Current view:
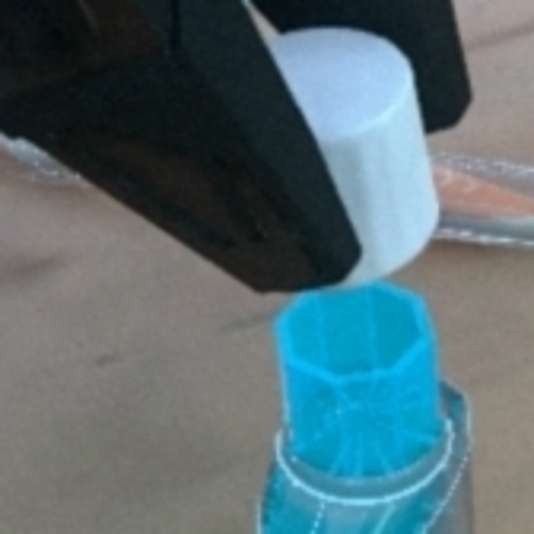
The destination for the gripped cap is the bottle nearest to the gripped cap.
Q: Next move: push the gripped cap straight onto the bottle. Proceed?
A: No. Tilt the gripped cap's top 5 degrees right, pivoting on its bottom. Move the gripped cap 1.5 mm right and 0.9 mm towards the camera. Then slide it straight on.
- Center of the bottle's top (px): (354, 329)
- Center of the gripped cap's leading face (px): (331, 224)
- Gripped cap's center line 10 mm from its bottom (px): (316, 148)
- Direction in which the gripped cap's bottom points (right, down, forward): [0.19, 0.85, 0.49]
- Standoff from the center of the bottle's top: 14.0 mm
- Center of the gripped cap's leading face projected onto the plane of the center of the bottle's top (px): (340, 324)
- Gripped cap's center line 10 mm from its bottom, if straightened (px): (324, 148)
